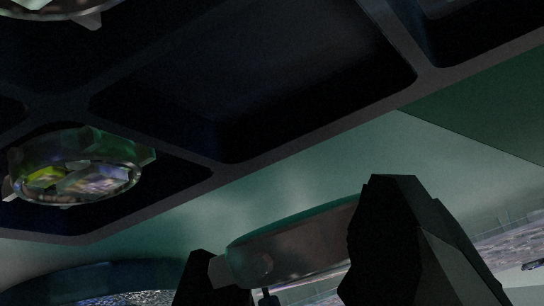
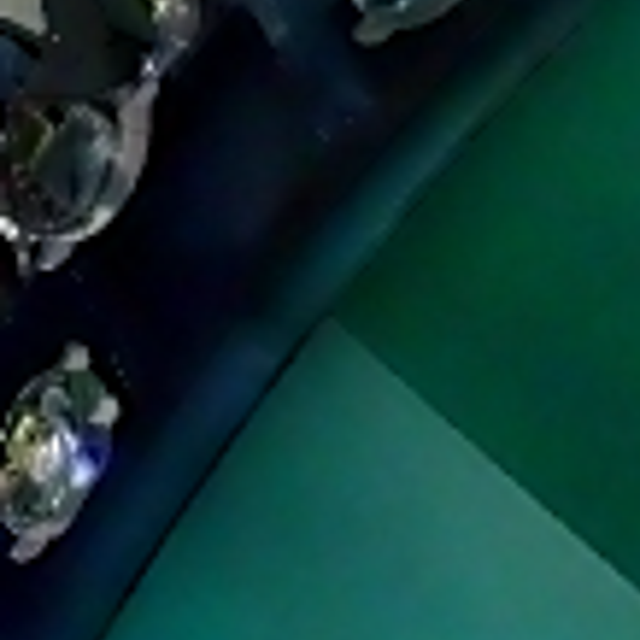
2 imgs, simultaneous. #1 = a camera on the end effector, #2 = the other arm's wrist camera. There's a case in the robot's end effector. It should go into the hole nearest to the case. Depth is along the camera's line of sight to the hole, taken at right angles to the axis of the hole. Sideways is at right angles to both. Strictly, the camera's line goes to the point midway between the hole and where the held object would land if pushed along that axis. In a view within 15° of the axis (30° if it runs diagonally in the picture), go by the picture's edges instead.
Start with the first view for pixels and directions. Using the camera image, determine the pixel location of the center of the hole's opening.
(266, 92)
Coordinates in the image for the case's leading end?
(299, 216)
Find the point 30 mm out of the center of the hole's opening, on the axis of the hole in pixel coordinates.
(297, 207)
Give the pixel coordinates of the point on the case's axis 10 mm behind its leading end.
(315, 259)
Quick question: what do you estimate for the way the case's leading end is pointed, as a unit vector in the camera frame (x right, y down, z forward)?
[-0.34, -0.94, 0.06]
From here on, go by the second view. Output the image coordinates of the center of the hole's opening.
(192, 186)
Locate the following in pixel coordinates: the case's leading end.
(87, 147)
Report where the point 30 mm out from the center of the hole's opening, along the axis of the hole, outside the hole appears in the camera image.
(94, 150)
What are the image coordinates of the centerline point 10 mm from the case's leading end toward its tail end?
(57, 146)
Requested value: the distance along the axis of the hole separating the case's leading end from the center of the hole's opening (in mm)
32.1 mm
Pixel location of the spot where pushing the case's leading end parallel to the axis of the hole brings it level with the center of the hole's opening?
(192, 186)
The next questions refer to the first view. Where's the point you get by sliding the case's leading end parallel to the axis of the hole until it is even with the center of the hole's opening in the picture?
(266, 92)
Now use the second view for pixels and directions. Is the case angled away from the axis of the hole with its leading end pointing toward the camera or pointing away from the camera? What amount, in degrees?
Away, 17°
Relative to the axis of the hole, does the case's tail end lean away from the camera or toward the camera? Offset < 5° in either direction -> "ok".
Toward
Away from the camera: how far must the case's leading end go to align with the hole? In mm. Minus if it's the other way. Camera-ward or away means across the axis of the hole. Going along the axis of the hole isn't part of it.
-0.1
